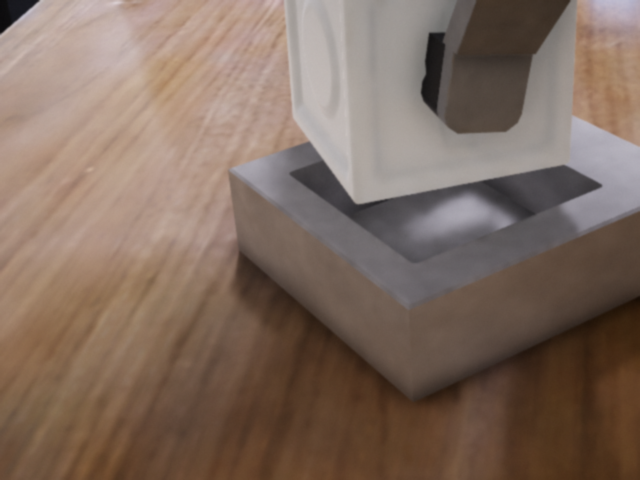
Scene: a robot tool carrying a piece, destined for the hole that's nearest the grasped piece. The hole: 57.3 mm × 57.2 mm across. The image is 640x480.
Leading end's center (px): [424, 141]
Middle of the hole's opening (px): [440, 179]
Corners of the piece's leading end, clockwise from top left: [292, 119], [480, 87], [571, 165], [355, 207]
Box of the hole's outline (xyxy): [287, 111, 604, 264]
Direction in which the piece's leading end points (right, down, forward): [0.06, 0.87, 0.49]
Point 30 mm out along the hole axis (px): [437, 69]
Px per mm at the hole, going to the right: 4.0
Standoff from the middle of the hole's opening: 10.5 mm

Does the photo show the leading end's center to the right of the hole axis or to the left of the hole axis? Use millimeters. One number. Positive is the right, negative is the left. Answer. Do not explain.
-3.9

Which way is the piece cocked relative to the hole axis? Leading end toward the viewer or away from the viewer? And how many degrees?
Toward, 1.8°

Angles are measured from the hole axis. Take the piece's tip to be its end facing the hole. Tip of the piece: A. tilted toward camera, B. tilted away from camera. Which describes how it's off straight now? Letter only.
A

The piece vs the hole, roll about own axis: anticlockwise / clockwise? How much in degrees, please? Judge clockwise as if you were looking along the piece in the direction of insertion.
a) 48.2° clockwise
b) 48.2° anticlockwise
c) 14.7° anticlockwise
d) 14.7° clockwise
d

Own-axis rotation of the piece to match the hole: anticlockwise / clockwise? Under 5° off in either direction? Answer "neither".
Anticlockwise

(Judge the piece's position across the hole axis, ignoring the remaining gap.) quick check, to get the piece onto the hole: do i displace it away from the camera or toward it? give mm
toward the camera, 0.9 mm

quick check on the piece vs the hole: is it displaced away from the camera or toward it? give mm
away from the camera, 0.9 mm

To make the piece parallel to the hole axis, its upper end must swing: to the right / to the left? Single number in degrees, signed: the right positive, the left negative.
-1.1
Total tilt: 2.1°
